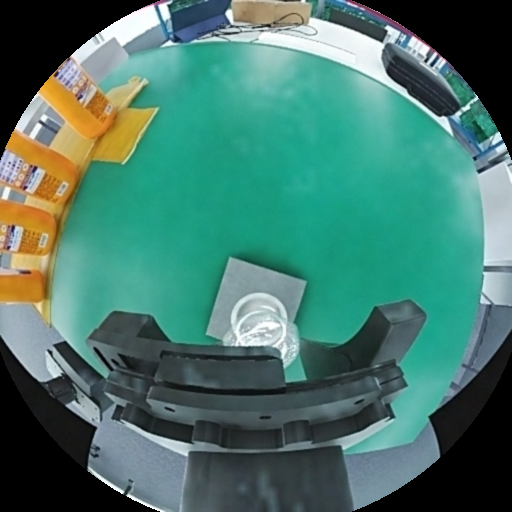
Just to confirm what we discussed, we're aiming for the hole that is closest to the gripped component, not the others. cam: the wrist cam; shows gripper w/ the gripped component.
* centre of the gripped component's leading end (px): [260, 324]
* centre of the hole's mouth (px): [259, 320]
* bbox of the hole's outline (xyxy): [235, 297, 282, 342]
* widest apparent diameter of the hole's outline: 47 px
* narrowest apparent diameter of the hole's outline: 45 px
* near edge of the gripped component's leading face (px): [259, 305]
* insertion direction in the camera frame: [0.01, 0.09, 1.00]
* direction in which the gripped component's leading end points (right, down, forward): [-0.02, -0.21, 0.98]
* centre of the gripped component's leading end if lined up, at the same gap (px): [259, 322]
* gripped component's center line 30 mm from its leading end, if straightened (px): [261, 333]
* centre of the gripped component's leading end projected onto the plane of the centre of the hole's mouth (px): [260, 322]
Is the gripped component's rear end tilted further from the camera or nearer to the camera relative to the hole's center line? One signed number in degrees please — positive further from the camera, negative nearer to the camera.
17
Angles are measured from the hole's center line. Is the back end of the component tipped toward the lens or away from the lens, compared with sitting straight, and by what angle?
Away from the lens, 17°
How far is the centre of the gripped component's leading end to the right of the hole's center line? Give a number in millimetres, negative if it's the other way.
1.2
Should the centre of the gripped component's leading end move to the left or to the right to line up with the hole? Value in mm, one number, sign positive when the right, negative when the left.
-1.2
